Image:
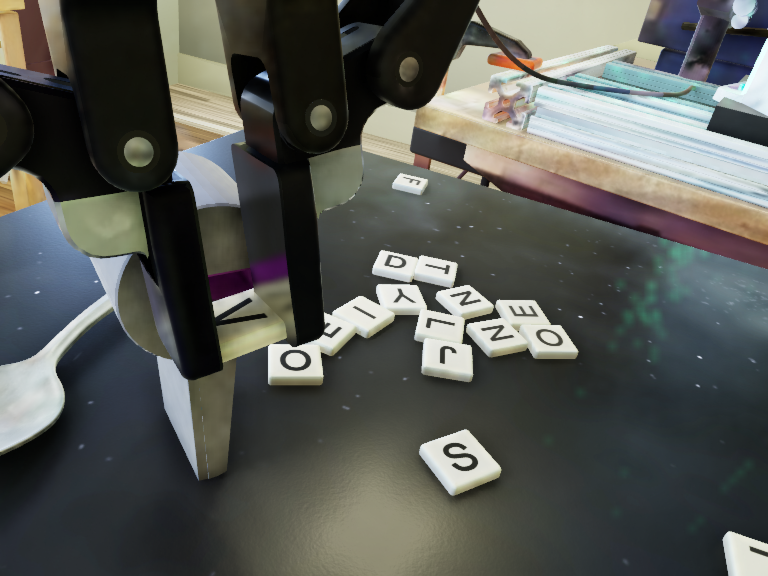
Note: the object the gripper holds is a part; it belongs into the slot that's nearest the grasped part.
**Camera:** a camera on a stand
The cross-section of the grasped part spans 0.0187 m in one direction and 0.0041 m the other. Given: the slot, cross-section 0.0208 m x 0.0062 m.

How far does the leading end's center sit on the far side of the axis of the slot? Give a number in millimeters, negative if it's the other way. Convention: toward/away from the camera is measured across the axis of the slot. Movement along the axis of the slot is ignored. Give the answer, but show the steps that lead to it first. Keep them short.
Leading end at (220, 306), slot at (211, 287)
Gap along the axis ≈ 7.0 mm
Pushed straight in, it lands at (209, 290)
Its miss has a component of 0.8 px further from the camera
Scale that way ≈ 3.53 px/mm
Offset = 0.8 / 3.53 = 0.2 mm
Answer: 0.2
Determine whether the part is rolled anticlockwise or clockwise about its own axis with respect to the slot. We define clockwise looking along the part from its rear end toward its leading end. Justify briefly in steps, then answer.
Across its leading end, its midline runs from (179, 320) to (260, 292)
Matched to the slot, that would run from (178, 314) to (260, 298)
So it's rolled about 9° anticlockwise
Answer: Anticlockwise
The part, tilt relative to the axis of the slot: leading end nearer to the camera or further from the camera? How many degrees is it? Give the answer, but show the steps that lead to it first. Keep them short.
Leading end at (220, 306)
10 mm back along its center line: (236, 325)
If it were straight, that would be at (238, 331)
The difference has a component of 5.0 px nearer to the camera
At about 3.59 px/mm, that's 5.0 / 3.59 = 1.4 mm
Its rear end leans asin(1.4 / 10) = 8° that way, so its leading end points further from the camera
Answer: 8° further
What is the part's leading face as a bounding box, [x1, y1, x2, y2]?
[176, 284, 261, 328]
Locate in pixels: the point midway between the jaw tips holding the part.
(243, 336)
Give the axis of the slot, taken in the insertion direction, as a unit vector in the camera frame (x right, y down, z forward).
[-0.54, -0.50, 0.68]
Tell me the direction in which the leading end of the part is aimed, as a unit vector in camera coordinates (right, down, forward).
[-0.53, -0.38, 0.76]
